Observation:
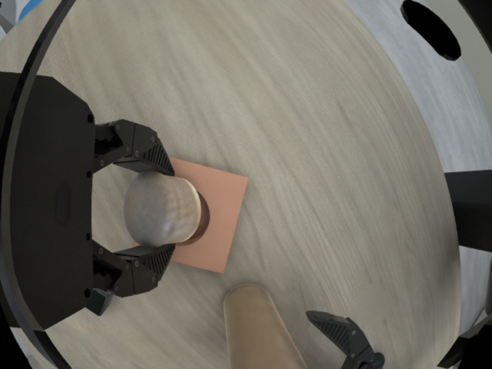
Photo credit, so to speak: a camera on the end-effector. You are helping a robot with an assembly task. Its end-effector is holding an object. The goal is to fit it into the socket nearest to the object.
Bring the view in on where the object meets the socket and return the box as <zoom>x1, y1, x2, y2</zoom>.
<zoom>120, 120, 260, 260</zoom>
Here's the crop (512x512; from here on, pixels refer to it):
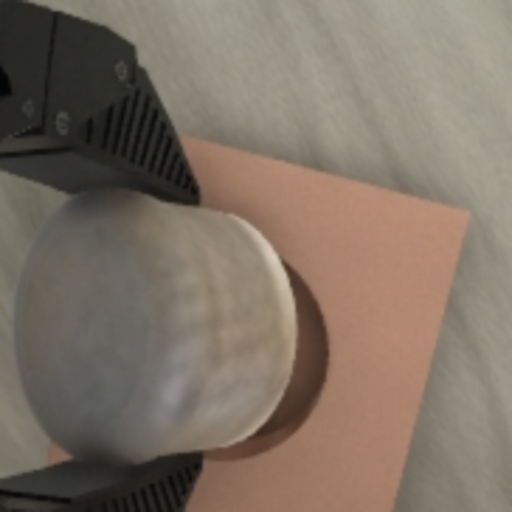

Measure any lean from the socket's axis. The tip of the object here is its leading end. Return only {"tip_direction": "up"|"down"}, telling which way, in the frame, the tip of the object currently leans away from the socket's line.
{"tip_direction": "down"}

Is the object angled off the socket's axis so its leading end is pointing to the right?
Yes

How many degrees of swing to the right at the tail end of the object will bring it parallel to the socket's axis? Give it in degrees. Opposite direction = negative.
31

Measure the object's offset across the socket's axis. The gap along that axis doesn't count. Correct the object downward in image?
Yes

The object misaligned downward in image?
No
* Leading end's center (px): [203, 329]
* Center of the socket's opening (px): [215, 350]
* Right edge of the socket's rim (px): [329, 351]
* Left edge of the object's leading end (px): [125, 328]
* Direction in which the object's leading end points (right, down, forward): [0.40, 0.10, 0.91]
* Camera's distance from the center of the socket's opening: 23.5 cm

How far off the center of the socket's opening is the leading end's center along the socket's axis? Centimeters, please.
Can't tell exactly from nearly end-on: roughly 0.9 to 3.4 cm. A look from the side would settle it.
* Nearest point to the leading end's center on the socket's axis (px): [205, 358]
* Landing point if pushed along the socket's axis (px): [214, 323]
